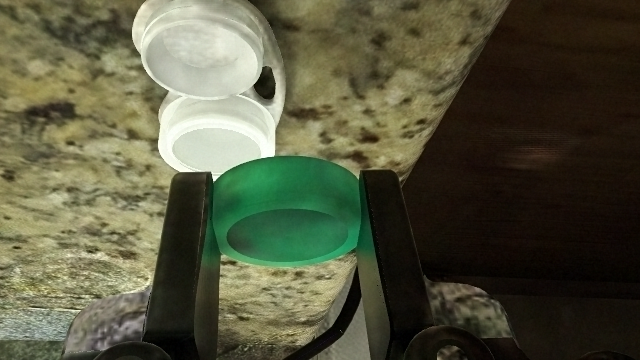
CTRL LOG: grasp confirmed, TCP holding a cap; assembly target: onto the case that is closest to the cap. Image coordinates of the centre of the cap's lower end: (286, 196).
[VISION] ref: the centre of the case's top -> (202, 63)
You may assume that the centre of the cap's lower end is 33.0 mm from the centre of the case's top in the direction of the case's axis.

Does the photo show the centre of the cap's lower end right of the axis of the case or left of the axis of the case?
right
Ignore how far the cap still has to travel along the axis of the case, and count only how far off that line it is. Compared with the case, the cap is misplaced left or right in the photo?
Right
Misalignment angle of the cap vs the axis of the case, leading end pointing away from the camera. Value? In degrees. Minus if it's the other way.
1
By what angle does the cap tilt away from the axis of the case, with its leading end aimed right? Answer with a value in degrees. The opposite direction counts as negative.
-1
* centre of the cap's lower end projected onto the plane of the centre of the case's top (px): (286, 69)
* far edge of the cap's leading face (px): (280, 230)
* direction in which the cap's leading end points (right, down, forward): [-0.05, -0.86, 0.51]
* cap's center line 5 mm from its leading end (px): (287, 218)
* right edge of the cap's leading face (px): (361, 198)
